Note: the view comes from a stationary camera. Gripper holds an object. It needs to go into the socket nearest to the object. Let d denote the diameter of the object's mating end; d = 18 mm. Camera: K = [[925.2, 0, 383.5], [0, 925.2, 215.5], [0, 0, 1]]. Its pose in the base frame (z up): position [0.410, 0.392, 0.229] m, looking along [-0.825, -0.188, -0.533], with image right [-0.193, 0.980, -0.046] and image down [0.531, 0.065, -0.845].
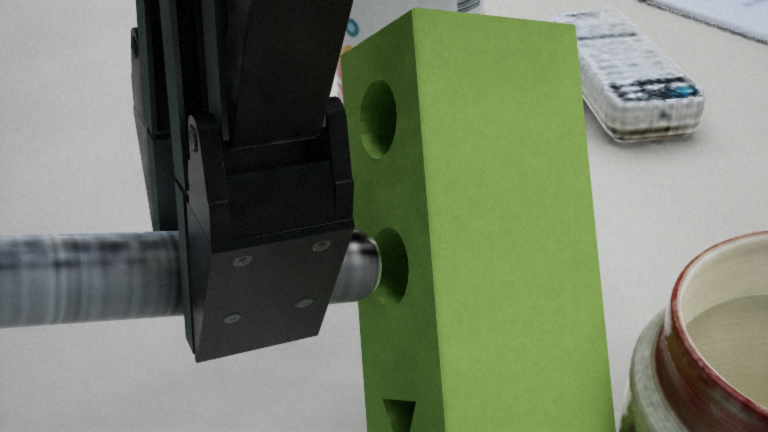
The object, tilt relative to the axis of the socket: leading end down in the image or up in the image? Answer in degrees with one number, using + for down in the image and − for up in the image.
0
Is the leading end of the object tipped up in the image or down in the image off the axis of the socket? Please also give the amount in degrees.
0 deg
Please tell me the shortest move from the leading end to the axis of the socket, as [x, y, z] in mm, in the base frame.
[-1.3, -1.8, -2.3]
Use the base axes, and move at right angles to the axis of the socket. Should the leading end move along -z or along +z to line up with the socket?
-z
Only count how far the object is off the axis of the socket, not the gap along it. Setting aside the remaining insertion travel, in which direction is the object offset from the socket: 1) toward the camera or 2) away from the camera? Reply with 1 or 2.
1
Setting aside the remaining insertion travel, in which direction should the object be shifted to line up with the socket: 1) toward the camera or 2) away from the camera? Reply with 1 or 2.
2
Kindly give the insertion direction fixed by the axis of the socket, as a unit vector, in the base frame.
[-0.57, 0.77, -0.28]
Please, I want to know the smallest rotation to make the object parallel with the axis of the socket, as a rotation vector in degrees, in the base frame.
[0, 0, -1]
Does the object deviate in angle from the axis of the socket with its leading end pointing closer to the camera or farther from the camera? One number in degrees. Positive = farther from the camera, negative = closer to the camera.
1
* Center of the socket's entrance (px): [388, 267]
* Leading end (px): [367, 264]
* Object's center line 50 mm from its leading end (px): [151, 275]
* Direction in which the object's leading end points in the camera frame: [0.87, -0.02, 0.49]
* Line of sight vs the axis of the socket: 61 deg
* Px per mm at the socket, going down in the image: 4.2
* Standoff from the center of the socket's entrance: 7.1 mm
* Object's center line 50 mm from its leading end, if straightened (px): [150, 273]
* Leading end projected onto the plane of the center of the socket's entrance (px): [394, 263]
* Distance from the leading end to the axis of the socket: 3.1 mm
